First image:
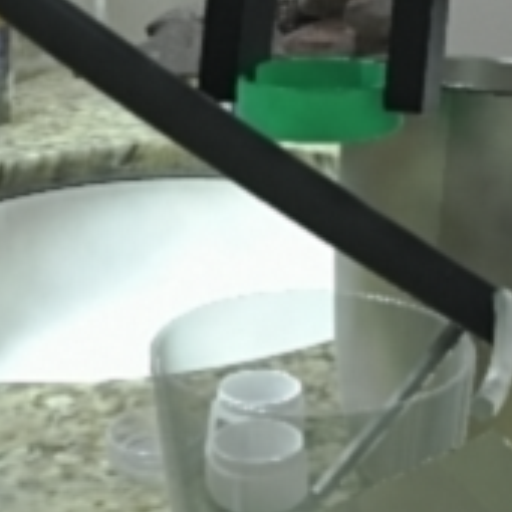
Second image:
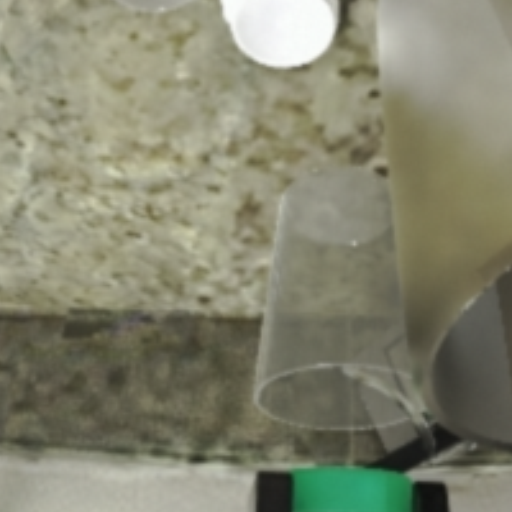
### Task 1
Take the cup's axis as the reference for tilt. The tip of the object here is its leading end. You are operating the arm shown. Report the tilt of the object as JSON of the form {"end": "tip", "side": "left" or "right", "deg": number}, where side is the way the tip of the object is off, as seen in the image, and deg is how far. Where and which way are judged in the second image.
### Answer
{"end": "tip", "side": "right", "deg": 2}
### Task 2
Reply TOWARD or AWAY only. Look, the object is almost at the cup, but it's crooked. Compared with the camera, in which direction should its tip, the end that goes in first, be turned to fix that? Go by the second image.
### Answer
AWAY
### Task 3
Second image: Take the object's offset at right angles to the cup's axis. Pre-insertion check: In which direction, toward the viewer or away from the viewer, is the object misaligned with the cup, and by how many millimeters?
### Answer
Toward the viewer, 31.0 mm
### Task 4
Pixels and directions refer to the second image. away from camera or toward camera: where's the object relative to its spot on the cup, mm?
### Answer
toward camera, 31.0 mm
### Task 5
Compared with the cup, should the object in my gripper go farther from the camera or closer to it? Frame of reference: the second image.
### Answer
It should go farther from the camera.
